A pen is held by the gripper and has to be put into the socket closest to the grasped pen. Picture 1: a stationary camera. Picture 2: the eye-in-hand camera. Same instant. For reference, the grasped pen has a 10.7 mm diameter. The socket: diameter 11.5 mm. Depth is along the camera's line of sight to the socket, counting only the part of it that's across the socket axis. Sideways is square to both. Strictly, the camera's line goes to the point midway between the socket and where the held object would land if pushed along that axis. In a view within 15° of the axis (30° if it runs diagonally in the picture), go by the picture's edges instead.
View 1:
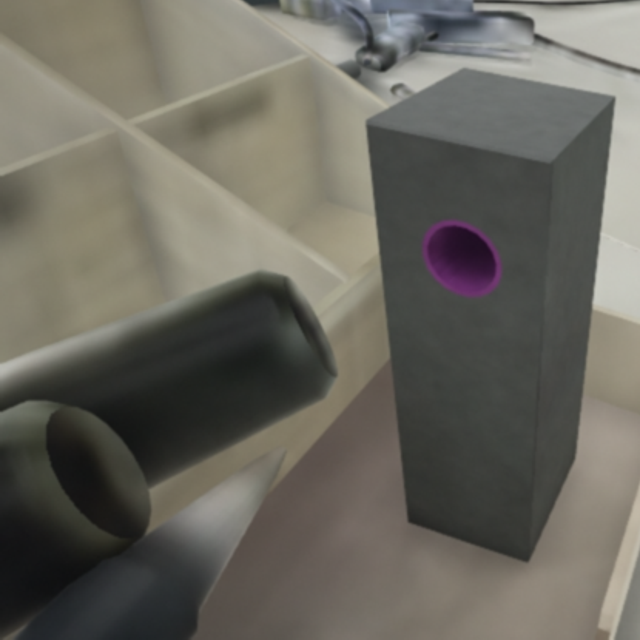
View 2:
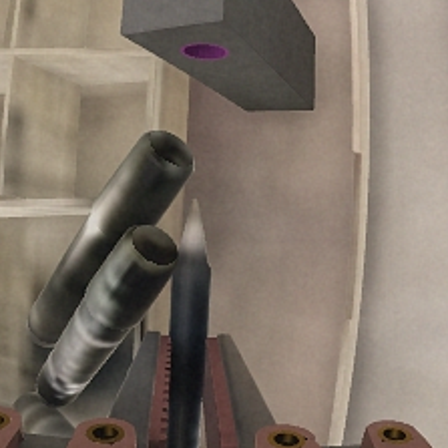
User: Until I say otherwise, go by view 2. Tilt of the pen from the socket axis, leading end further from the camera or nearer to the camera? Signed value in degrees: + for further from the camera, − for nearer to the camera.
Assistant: -1.5
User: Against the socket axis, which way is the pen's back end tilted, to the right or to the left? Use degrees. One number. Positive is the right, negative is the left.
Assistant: 0.9
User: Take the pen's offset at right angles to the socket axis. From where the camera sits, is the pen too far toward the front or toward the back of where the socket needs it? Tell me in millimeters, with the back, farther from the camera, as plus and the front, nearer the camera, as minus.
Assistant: +2.8 mm
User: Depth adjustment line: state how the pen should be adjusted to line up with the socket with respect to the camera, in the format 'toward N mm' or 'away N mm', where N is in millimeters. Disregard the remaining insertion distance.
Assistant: toward 2.8 mm
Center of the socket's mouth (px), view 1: (461, 259)
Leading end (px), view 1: (282, 449)
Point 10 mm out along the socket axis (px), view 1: (429, 292)
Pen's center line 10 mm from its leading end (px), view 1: (214, 523)
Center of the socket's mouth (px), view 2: (204, 51)
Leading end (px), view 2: (195, 198)
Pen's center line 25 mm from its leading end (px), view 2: (190, 290)
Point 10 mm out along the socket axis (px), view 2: (202, 86)
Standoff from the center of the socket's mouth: 40.2 mm
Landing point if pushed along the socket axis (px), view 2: (203, 55)
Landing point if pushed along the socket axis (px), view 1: (453, 271)
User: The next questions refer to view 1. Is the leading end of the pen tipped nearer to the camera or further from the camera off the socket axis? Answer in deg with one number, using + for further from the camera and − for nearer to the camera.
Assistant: -1.3
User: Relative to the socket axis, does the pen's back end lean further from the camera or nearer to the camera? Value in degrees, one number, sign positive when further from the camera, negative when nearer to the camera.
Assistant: 1.3
